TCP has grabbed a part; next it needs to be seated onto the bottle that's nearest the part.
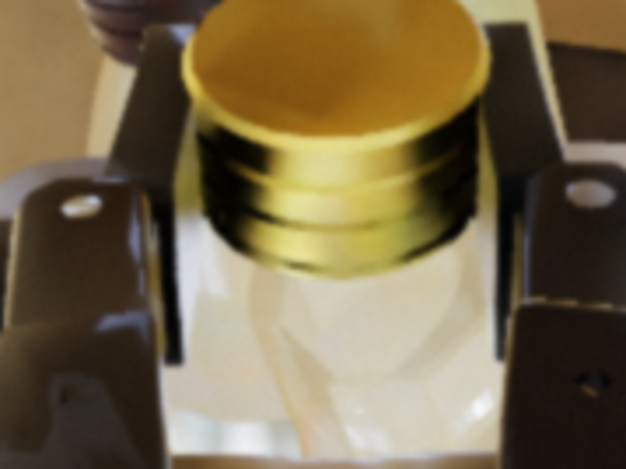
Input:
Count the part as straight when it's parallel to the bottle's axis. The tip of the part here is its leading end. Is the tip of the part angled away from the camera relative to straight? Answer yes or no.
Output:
no

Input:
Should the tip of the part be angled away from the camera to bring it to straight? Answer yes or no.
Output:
yes

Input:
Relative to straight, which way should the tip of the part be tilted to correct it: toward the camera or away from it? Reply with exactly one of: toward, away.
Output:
away

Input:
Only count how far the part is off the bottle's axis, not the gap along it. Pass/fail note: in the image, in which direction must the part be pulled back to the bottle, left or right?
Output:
Right

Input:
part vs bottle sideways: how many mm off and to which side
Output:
0.8 mm, left

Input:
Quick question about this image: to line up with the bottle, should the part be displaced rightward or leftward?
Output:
It should be displaced rightward.

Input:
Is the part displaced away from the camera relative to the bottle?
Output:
Yes

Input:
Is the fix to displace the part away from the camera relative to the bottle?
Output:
No

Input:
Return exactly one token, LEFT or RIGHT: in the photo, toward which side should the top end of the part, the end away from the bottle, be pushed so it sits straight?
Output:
LEFT

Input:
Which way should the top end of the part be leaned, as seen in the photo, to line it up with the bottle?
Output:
Left
